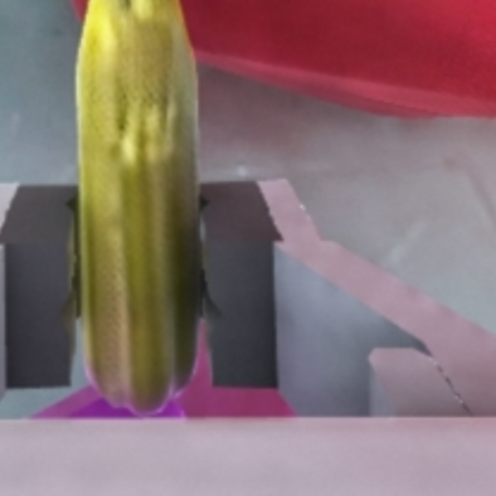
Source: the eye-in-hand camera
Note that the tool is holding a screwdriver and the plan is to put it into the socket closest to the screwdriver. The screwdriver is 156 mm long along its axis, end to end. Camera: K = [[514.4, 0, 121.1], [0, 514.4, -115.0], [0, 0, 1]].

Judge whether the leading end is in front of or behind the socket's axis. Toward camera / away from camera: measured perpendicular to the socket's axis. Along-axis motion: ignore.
In front

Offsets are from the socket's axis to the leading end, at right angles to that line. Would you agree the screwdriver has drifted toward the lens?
Yes

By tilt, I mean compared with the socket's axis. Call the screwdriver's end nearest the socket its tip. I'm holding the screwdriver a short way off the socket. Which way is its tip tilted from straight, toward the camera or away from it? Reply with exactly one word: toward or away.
away

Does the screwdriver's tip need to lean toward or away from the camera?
It needs to lean toward the camera.

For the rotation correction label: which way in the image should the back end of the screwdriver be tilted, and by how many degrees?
Left, 4°

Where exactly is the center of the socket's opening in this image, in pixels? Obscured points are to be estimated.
[119, 434]

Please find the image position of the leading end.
[140, 372]

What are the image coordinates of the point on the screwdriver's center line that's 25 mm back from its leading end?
[136, 208]

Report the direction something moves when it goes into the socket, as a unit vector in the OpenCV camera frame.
[0.12, 0.93, -0.35]

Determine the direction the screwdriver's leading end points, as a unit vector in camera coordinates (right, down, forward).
[0.03, 1.00, 0.01]

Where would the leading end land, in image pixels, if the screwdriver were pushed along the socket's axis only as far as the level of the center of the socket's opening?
[149, 458]
